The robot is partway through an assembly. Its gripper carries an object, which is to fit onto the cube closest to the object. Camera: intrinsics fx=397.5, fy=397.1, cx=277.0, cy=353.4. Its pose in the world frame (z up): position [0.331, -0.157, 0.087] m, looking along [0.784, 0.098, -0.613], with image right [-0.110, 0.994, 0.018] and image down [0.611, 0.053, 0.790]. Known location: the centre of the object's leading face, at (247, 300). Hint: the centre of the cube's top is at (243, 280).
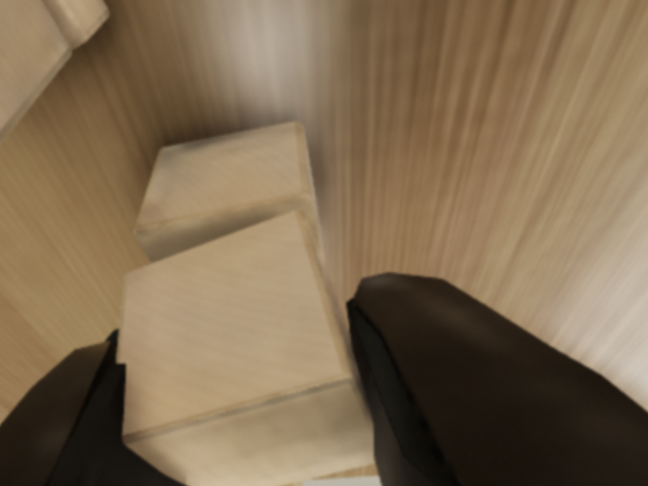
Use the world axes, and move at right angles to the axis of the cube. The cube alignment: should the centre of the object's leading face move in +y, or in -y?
-y
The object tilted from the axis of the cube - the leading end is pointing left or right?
left
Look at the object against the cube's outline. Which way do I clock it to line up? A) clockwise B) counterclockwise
A
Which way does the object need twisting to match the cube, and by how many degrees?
Clockwise, 7.6°
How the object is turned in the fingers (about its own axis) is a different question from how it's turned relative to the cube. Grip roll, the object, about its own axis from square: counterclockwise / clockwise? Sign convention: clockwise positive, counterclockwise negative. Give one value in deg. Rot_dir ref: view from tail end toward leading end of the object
-8.7
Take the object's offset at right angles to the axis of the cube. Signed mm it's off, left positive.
-0.9 mm
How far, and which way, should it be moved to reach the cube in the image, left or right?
0.9 mm left
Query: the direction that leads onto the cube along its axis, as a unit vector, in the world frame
[0.00, 0.00, -1.00]
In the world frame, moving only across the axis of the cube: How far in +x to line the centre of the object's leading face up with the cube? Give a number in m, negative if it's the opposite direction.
0.0002
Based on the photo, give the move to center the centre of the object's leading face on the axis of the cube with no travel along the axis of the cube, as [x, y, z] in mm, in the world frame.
[0.2, -0.9, 0.0]
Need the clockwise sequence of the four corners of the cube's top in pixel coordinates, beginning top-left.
(129, 232), (314, 193), (333, 318), (194, 340)
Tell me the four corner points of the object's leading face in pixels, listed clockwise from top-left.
(122, 273), (304, 201), (345, 322), (210, 365)
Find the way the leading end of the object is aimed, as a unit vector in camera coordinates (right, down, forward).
[-0.13, -0.80, 0.58]
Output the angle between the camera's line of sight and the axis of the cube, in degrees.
41.9°
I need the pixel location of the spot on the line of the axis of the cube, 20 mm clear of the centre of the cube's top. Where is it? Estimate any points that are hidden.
(239, 365)
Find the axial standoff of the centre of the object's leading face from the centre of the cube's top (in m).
0.0054 m
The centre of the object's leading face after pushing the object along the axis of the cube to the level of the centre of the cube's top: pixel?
(248, 280)
